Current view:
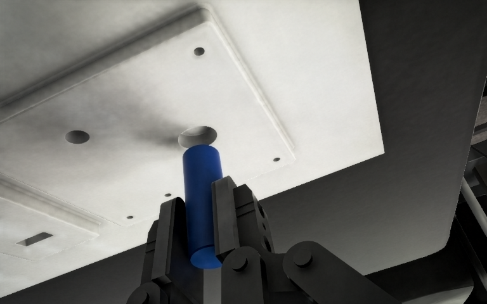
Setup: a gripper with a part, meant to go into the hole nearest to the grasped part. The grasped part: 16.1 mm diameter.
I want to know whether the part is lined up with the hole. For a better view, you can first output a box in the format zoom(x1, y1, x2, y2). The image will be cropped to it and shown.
zoom(80, 40, 320, 280)
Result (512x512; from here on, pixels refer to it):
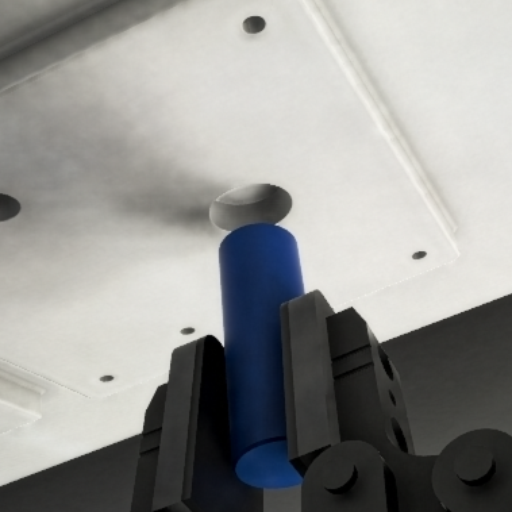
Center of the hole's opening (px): [251, 209]
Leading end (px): [258, 249]
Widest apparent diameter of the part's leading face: 80 px
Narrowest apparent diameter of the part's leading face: 55 px
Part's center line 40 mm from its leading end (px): [276, 417]
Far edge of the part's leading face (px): [263, 276]
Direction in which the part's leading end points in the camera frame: [-0.15, -0.71, 0.69]
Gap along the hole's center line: 9.8 mm
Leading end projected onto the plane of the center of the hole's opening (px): [250, 210]

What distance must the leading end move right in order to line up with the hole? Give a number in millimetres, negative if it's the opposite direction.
0.2

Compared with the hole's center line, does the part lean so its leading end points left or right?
Right

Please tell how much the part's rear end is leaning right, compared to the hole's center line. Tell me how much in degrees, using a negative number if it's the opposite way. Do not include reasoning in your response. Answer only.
-4

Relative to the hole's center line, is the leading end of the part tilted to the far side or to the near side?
Far side

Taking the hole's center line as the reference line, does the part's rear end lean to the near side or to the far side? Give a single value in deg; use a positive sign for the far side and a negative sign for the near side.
-12
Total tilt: 13°
